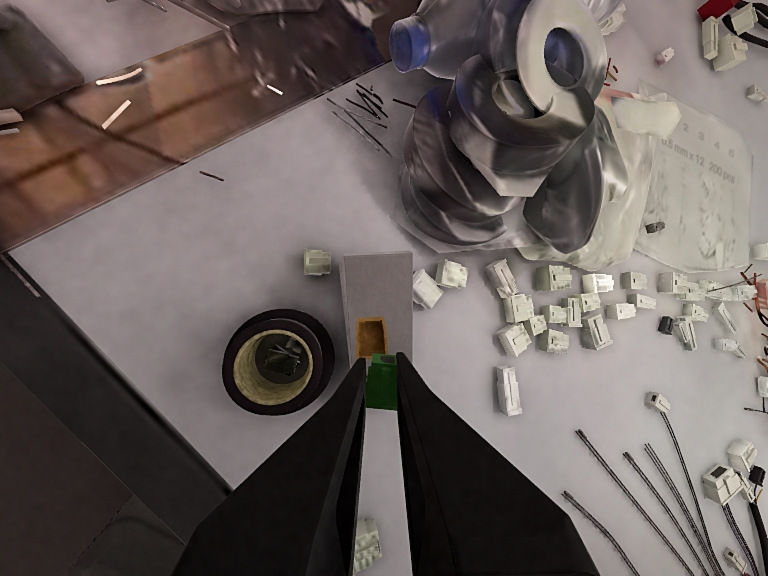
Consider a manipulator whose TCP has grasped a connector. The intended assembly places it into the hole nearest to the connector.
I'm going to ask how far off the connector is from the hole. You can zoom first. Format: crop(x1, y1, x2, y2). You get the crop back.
crop(300, 310, 430, 440)
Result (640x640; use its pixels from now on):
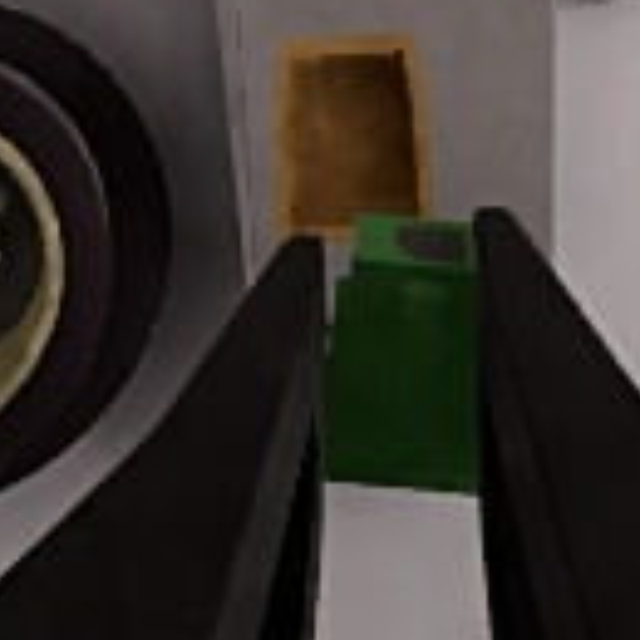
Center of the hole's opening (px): (351, 141)
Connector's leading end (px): (410, 317)
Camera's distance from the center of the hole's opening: 15.2 cm
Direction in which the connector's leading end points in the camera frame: [-0.01, -0.28, 0.96]
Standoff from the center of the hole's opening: 35.9 mm
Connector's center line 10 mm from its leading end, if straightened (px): (423, 388)
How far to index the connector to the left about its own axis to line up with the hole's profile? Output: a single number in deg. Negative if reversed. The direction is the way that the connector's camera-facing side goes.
8.9
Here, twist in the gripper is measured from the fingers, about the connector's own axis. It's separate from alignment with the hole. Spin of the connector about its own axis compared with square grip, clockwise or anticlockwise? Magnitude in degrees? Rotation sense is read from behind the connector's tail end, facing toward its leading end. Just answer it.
Clockwise, 7.8 degrees
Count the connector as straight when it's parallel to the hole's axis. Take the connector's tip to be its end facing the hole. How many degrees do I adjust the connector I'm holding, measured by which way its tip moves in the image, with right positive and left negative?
-5.3°
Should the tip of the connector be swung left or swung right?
It should be swung left.
